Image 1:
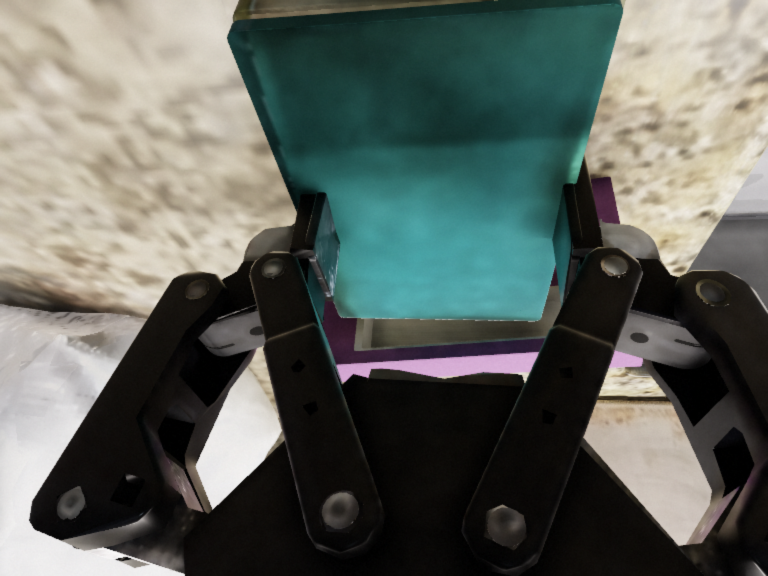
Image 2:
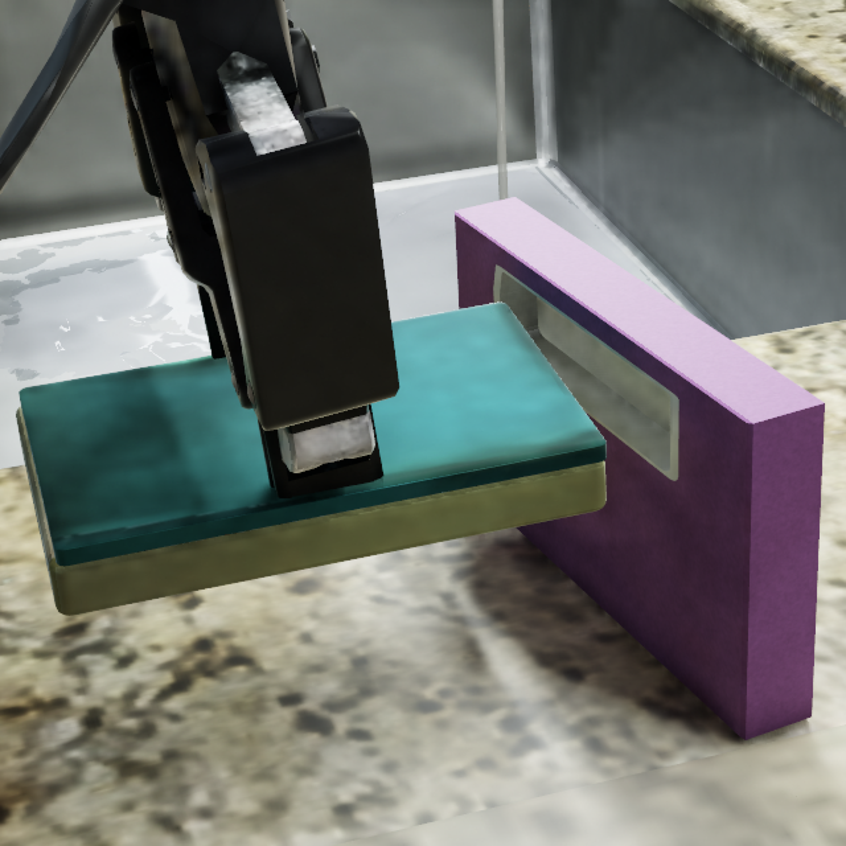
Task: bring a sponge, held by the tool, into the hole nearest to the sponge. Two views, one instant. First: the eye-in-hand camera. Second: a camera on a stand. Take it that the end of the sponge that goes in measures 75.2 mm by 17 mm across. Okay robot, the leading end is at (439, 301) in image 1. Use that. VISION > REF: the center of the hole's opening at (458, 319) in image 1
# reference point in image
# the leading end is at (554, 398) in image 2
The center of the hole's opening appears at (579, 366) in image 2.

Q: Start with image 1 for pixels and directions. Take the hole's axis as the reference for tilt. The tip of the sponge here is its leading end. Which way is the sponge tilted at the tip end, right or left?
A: Left

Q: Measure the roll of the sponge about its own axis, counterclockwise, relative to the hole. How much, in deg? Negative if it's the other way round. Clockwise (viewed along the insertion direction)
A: -1

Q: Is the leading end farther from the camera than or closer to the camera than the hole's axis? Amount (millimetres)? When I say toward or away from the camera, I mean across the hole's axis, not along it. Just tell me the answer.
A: farther, 4.9 mm

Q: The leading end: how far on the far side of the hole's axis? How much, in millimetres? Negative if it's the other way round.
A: +4.9

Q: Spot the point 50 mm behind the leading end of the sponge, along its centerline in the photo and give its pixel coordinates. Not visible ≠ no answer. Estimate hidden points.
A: (433, 214)

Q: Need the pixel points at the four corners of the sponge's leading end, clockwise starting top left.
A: (345, 282), (539, 283), (542, 322), (340, 318)

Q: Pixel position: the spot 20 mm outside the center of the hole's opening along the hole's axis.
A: (447, 293)

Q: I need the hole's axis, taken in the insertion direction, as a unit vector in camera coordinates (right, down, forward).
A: [0.31, 0.50, 0.81]

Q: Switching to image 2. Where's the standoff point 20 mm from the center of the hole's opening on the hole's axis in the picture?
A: (501, 387)

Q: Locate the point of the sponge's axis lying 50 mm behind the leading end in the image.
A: (336, 439)

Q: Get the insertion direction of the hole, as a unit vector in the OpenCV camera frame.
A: [0.90, -0.24, 0.36]

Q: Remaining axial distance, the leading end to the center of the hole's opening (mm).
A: 9.6 mm

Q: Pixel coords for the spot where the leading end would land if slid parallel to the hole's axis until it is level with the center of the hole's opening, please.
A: (591, 388)

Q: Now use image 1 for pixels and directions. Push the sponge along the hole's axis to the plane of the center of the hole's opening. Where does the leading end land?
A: (444, 312)

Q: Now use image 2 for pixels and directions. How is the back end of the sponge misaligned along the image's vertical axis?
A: Tilted up

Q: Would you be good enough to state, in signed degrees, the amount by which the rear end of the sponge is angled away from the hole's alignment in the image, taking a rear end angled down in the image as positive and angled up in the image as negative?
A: -4°
